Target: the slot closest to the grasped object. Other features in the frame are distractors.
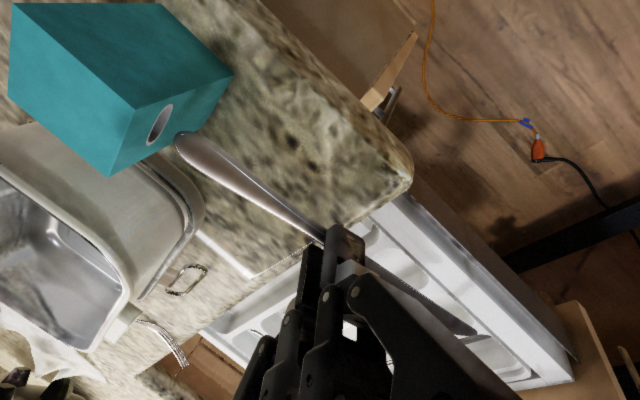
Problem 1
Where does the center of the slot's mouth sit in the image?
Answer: [159, 125]
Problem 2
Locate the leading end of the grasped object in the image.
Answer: [174, 135]
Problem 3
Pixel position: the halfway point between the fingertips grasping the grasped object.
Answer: [333, 246]
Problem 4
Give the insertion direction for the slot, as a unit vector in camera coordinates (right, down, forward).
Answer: [-0.73, -0.67, -0.16]
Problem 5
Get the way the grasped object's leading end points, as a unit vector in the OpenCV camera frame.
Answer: [-0.76, -0.56, -0.33]
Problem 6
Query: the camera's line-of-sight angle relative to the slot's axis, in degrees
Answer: 71
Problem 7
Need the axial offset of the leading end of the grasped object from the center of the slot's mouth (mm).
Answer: 5
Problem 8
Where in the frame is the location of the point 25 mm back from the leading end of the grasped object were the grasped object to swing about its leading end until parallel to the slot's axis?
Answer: [217, 173]
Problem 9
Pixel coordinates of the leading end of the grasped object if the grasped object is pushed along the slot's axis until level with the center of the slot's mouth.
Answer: [166, 128]
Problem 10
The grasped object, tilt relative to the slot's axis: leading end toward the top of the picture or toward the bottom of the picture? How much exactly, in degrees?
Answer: 8 deg down
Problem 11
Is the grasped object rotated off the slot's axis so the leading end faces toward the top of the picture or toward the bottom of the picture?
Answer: Down
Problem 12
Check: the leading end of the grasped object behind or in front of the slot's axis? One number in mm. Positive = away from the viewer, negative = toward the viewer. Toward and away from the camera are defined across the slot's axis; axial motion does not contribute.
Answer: 8
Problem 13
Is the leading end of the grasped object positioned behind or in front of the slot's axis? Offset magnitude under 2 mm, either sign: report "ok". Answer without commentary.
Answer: Behind
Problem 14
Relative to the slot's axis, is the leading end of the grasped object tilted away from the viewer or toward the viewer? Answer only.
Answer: Toward
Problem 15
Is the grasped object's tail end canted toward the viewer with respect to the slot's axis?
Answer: No
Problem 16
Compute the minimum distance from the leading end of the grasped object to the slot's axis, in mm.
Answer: 8
